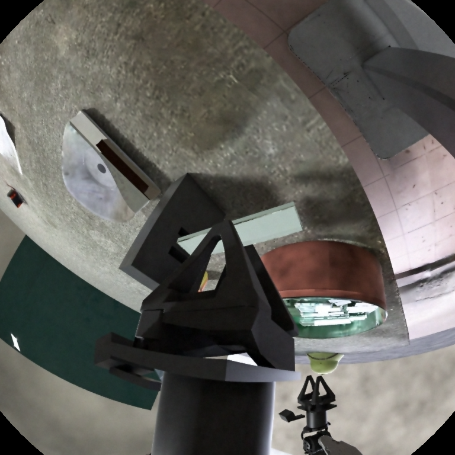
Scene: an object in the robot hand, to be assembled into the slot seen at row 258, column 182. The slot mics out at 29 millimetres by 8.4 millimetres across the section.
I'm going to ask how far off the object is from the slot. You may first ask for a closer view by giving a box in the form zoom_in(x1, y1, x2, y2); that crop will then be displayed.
zoom_in(130, 170, 280, 320)
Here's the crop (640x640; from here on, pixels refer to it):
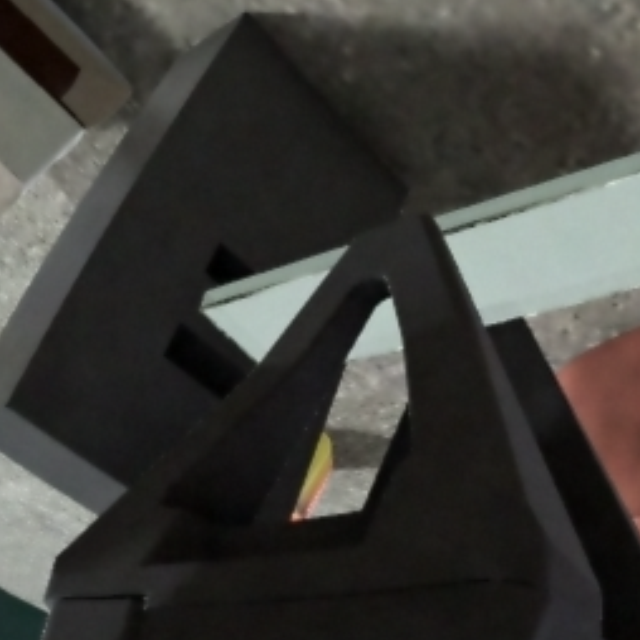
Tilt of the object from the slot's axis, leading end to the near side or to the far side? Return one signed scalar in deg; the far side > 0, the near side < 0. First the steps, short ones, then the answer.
If it were straight, the object would be seen about 40° from end-on
It's seen about 53° from end-on
Its rear end leans 53 - 40 = 13° to the far side, so its leading end points to the near side
=> -13
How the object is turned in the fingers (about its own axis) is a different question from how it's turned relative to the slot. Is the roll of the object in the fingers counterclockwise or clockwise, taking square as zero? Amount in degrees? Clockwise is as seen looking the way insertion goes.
1° counterclockwise
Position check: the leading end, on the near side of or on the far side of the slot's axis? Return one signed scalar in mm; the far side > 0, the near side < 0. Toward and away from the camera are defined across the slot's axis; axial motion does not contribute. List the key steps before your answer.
Leading end at x=240, y=337, slot at x=223, y=378
Gap along the axis ≈ 5.7 mm
Pushed straight in, it lands at x=224, y=341
Its miss has a component of 9.6 px to the far side
Scale that way ≈ 3.79 px/mm
Offset = 9.6 / 3.79 = 2.5 mm
=> 2.5
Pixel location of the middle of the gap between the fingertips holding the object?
x=442, y=272
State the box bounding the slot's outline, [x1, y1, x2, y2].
[162, 321, 278, 432]
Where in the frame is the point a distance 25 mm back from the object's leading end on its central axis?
x=343, y=308
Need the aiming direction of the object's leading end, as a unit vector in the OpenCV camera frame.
[-0.87, 0.27, 0.41]
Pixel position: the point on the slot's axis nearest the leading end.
x=240, y=374
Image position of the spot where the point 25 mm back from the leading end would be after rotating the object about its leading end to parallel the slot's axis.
x=325, y=314
